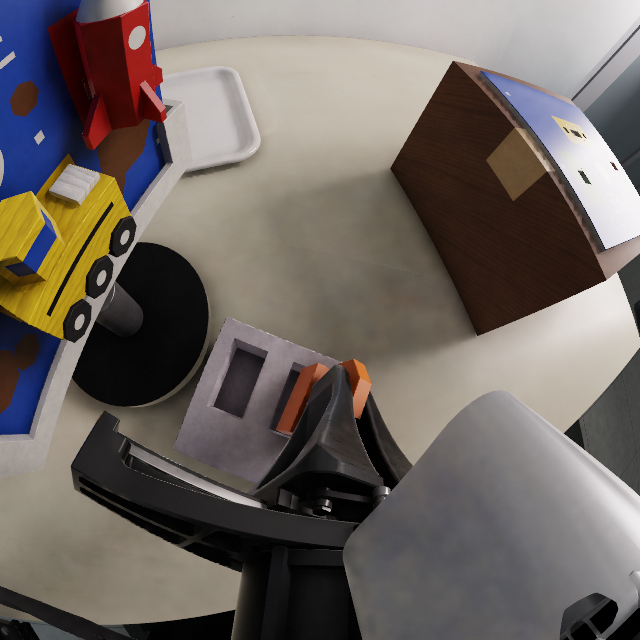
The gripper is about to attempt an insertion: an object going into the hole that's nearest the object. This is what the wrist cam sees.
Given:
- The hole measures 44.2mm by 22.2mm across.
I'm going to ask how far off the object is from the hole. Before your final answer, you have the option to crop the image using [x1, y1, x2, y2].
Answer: [240, 330, 380, 470]
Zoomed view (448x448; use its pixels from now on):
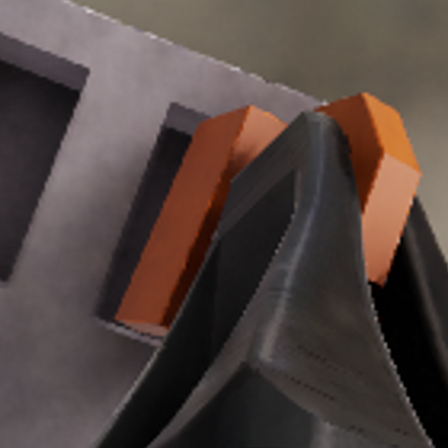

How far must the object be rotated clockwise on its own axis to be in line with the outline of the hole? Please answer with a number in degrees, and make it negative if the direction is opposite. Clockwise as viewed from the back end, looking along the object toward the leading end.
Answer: -4.7

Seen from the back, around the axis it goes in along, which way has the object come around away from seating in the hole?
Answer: Clockwise

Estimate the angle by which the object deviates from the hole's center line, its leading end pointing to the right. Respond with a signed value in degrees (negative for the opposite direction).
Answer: -15.9

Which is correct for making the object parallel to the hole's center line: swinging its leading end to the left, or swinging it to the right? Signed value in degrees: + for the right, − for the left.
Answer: +15.9

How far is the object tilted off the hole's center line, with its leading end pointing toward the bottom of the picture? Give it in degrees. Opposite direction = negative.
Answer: +1.6

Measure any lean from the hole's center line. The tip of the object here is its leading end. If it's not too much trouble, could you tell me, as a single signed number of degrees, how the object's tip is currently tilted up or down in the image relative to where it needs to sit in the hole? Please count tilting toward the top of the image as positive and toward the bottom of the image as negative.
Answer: -1.6°
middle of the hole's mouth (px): (186, 231)
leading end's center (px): (199, 239)
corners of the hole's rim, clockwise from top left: (171, 100), (279, 142), (202, 362), (88, 321)
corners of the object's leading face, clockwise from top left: (199, 121), (278, 165), (199, 359), (113, 319)
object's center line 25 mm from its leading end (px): (263, 233)
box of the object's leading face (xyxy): [113, 121, 278, 359]
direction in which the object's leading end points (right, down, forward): [-0.46, 0.28, 0.85]
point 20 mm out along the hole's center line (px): (201, 228)
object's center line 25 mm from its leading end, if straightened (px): (222, 237)
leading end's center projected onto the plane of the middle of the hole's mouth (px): (195, 240)
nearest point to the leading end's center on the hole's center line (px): (189, 230)
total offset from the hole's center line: 2 mm
